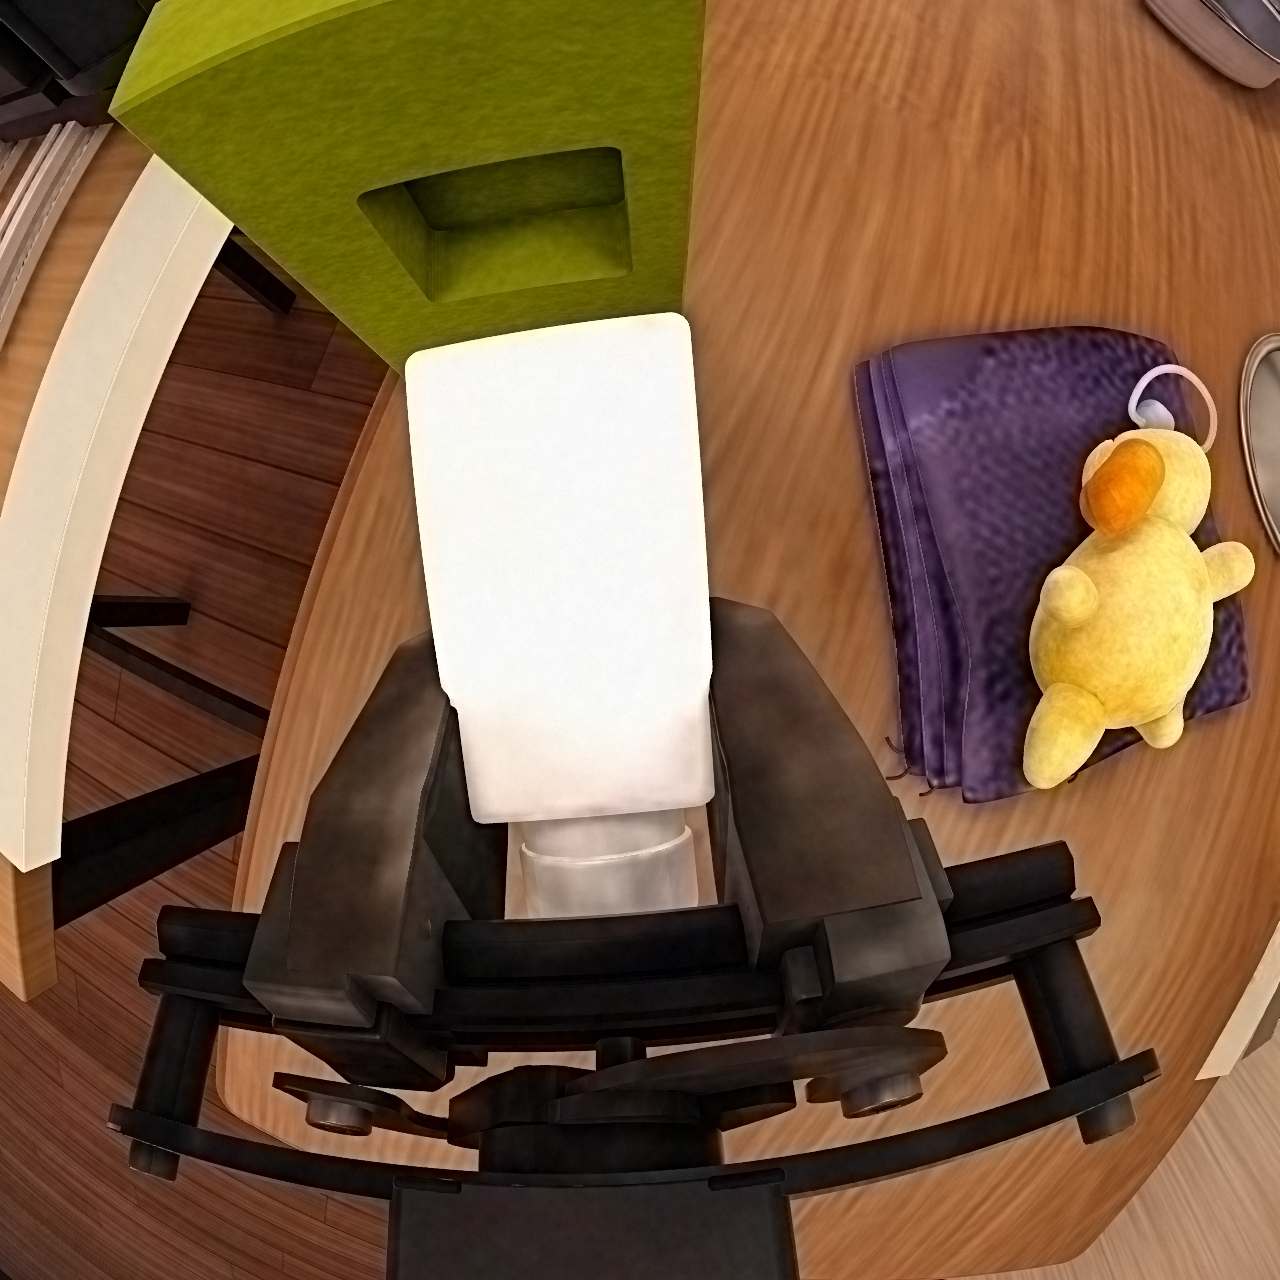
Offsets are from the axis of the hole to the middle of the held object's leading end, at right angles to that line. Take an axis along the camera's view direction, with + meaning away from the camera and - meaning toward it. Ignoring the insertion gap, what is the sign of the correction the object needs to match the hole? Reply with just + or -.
-
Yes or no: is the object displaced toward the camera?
No
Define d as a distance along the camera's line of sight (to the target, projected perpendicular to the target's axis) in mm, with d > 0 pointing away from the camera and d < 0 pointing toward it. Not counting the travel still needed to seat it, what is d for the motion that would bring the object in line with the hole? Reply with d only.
-1.6
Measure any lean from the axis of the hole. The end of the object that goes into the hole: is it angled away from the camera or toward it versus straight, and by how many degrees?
Away from the camera, 6.3°
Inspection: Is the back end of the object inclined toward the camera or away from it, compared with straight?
The back end is inclined 6.3° toward the camera.
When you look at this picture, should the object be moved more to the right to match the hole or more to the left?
left
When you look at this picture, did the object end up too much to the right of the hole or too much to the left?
right
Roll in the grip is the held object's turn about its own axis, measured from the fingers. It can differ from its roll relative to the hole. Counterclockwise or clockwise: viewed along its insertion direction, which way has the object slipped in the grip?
It has slipped counterclockwise in the grip.
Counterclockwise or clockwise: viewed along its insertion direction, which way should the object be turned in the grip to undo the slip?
It should be turned clockwise in the grip.
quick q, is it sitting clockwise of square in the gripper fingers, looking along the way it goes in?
no
